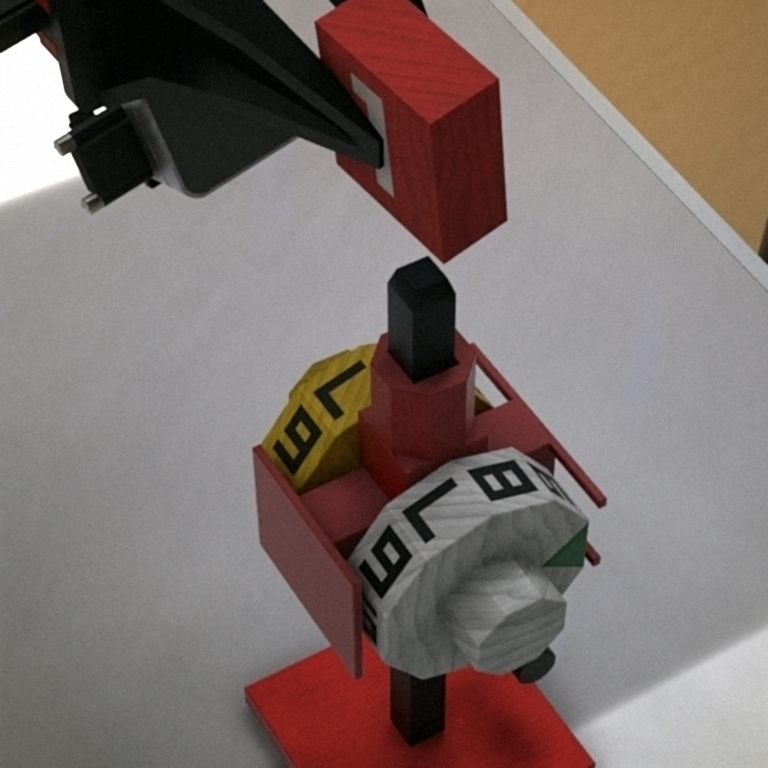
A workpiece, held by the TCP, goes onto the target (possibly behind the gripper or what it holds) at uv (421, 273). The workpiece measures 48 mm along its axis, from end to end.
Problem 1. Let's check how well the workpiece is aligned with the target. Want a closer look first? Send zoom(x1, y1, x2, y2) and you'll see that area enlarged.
zoom(250, 60, 540, 350)
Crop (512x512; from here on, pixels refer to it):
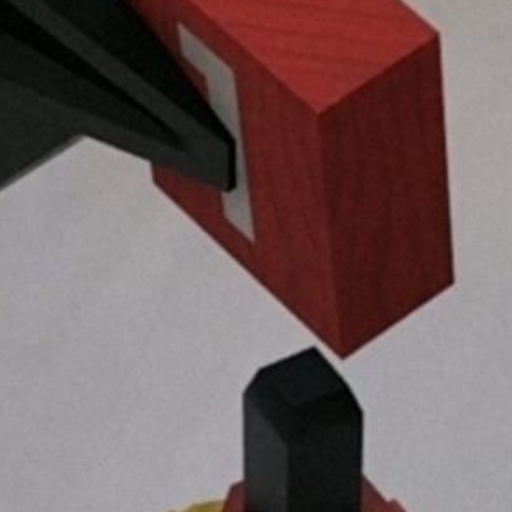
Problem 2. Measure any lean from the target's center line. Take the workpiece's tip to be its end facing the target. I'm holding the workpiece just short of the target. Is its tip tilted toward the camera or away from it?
Away from the camera.
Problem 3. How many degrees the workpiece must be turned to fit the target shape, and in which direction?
12.5° clockwise
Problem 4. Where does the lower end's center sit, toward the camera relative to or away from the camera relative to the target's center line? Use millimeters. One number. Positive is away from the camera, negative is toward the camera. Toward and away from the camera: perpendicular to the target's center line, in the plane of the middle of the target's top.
11.4
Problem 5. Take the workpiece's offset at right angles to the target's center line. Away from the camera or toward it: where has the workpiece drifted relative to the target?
Away from it
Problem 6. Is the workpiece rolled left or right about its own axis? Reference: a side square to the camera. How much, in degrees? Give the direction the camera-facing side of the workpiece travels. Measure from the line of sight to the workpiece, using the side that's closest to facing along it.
Right, 34.0°
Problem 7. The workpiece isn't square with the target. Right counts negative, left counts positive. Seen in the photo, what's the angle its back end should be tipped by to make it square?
-4.3°
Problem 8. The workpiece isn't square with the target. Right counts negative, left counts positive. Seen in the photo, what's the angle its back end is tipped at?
4.3°
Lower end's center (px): (302, 233)
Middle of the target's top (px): (302, 376)
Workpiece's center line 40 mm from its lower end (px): (279, 25)
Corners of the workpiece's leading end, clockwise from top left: (151, 183), (263, 109), (456, 284), (342, 362)
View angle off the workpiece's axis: 39.4°
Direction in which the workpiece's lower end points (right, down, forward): [0.08, 0.56, 0.82]
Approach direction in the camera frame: [0.01, 0.67, 0.74]
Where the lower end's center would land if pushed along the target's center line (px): (301, 316)
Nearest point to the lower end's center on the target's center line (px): (303, 293)
